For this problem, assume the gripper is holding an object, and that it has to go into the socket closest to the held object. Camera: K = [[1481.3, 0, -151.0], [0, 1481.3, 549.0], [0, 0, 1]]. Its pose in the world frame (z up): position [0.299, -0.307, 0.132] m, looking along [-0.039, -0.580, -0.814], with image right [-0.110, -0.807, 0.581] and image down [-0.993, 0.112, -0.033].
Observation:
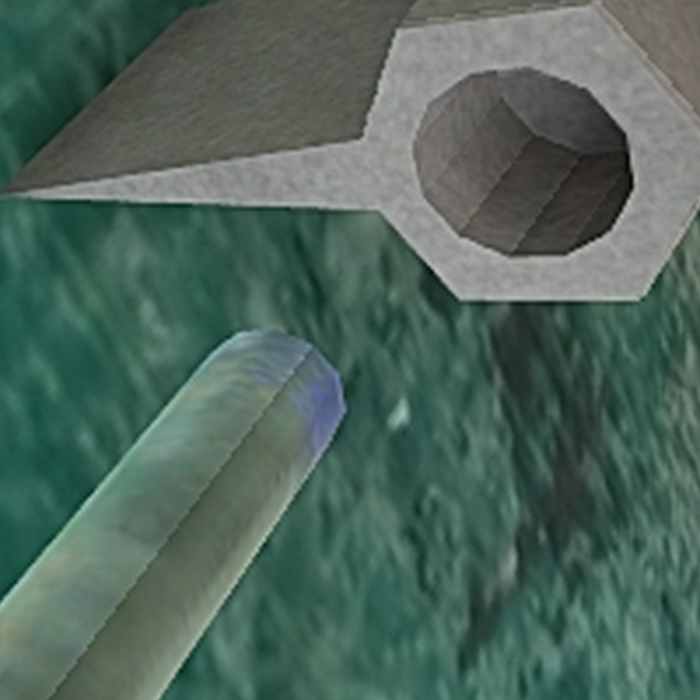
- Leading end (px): (279, 385)
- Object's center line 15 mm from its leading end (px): (191, 502)
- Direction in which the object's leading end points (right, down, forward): [0.54, -0.54, 0.65]
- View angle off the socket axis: 37.0°
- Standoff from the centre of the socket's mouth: 25.0 mm
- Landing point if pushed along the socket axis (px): (440, 180)
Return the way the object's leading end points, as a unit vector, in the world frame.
[0.45, -0.87, -0.20]
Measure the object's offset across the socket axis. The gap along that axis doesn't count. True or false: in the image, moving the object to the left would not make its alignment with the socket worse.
False
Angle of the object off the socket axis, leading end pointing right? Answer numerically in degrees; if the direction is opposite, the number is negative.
-1.1
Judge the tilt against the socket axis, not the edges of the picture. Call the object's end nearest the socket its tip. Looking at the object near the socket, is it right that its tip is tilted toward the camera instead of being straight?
No
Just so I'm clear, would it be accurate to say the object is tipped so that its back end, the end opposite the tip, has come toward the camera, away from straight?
Yes
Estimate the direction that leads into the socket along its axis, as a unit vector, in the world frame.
[0.56, -0.83, 0.00]
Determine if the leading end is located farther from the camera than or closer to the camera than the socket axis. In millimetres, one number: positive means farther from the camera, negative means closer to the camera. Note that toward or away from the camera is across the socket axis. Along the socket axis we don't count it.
4.5
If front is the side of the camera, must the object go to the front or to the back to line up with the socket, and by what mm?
To the front, 4.5 mm.
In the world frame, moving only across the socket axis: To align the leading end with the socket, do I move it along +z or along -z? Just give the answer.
+z
